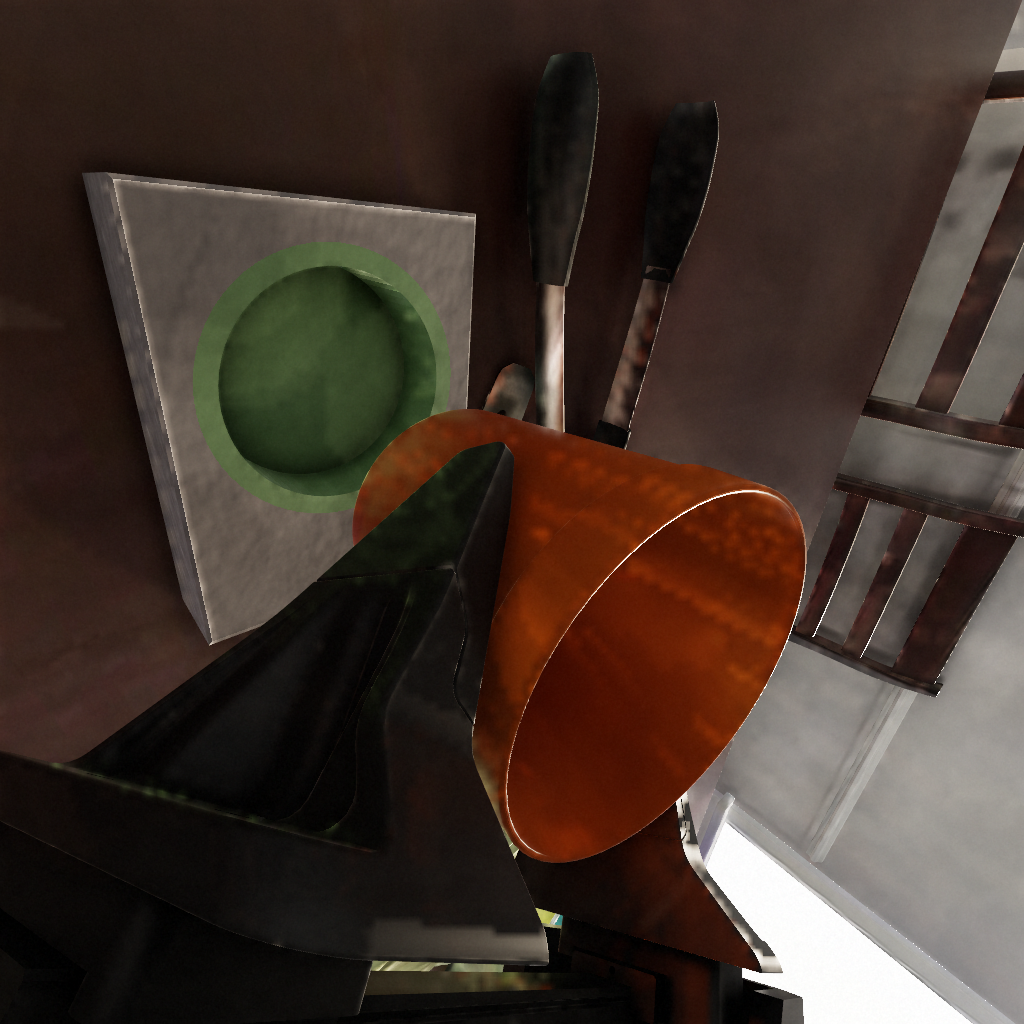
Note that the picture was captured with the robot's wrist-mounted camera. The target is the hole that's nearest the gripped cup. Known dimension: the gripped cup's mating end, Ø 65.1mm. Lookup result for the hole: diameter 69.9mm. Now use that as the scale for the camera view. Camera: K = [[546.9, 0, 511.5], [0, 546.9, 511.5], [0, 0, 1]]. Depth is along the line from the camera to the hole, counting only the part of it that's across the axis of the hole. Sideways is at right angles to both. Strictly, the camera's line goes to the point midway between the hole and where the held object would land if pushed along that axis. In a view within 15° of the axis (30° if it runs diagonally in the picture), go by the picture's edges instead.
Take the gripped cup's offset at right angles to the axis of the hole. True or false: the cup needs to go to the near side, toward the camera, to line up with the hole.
True
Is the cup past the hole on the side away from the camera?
Yes
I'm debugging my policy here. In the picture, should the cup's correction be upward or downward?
Upward
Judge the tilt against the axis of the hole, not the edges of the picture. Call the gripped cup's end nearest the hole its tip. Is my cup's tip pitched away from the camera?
Yes.
